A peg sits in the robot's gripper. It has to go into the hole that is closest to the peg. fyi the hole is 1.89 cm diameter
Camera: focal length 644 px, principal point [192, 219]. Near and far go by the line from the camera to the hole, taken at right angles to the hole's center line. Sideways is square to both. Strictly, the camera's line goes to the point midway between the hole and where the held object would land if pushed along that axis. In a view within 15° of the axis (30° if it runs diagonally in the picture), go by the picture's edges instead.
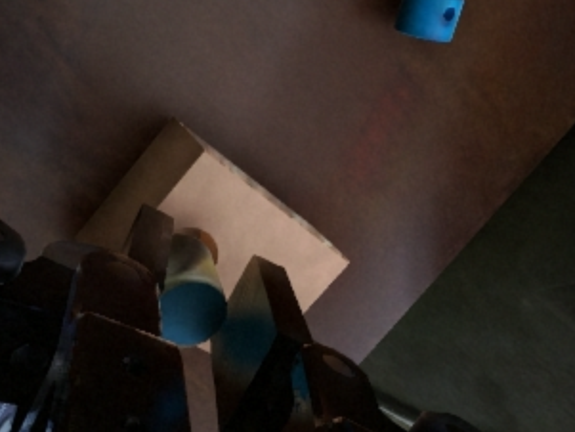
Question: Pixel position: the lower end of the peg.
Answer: [173, 265]

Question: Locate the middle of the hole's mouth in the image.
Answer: [181, 262]

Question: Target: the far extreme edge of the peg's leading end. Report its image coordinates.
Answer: [190, 292]

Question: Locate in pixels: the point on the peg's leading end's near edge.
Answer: [155, 236]

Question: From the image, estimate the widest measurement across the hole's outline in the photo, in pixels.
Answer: 80 px

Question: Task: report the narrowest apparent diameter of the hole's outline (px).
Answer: 62 px

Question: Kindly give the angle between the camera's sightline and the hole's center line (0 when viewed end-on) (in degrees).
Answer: 39 degrees

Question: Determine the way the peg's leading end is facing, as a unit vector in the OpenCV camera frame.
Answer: [-0.16, -0.50, 0.85]

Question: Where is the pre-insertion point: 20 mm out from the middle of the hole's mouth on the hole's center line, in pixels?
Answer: [214, 312]

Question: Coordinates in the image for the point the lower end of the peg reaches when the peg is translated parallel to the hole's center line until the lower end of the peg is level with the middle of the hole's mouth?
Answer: [169, 259]

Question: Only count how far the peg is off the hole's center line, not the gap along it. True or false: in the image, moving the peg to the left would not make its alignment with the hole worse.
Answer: False

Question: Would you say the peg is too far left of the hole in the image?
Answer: Yes

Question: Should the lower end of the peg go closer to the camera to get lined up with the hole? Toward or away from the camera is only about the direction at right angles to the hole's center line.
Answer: No

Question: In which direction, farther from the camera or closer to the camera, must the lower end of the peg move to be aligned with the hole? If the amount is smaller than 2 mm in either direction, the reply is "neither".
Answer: Farther

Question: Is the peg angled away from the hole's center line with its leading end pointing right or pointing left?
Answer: Right

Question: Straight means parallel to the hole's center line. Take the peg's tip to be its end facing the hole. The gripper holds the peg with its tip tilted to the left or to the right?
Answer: The tip is tilted to the right.
